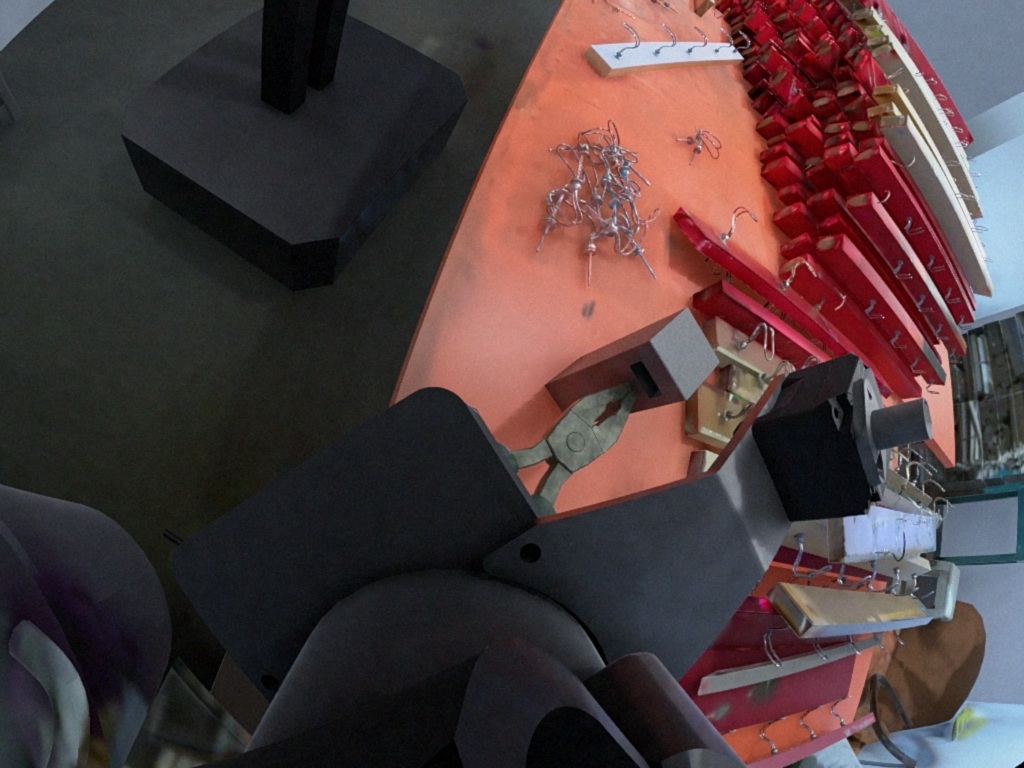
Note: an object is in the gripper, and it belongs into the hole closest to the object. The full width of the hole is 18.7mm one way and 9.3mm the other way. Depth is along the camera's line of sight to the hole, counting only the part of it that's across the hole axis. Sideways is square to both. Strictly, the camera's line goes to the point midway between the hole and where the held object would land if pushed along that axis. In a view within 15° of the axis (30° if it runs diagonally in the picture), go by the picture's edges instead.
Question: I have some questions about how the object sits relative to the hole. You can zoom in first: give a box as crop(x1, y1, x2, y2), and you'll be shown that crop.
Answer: crop(560, 320, 720, 480)
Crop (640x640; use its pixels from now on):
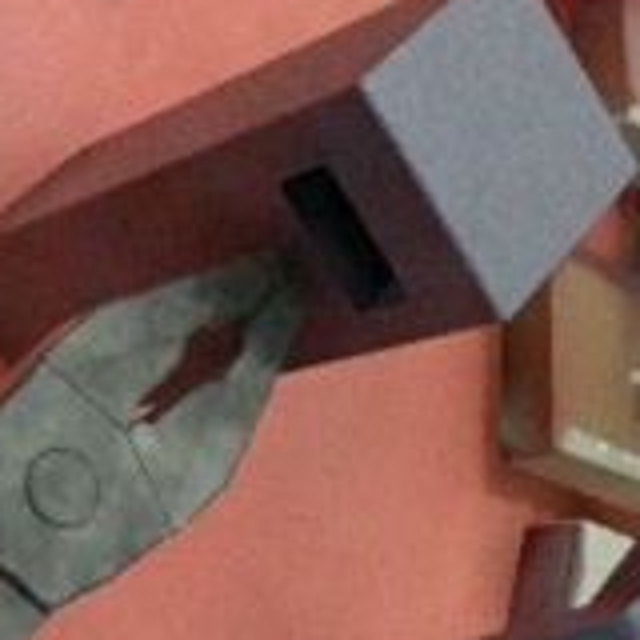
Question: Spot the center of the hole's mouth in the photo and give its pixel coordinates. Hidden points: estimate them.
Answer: (343, 241)
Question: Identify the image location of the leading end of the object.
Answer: (282, 279)
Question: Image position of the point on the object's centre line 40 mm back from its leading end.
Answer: (64, 475)
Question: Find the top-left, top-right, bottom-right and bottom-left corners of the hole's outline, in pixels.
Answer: (275, 182), (326, 163), (411, 301), (358, 315)
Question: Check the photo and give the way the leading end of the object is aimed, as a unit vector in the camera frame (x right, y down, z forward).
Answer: [0.72, -0.52, 0.45]
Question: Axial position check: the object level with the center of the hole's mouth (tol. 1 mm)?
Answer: yes
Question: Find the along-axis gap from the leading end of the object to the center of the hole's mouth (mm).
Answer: 0.7 mm
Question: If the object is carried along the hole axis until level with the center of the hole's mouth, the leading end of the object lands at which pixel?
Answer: (285, 276)
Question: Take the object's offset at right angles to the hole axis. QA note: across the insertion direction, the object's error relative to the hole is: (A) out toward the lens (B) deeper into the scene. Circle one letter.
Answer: B
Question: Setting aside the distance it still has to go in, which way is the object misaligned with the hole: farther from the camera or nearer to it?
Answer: Farther
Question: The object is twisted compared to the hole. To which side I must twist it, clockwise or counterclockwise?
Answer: Clockwise
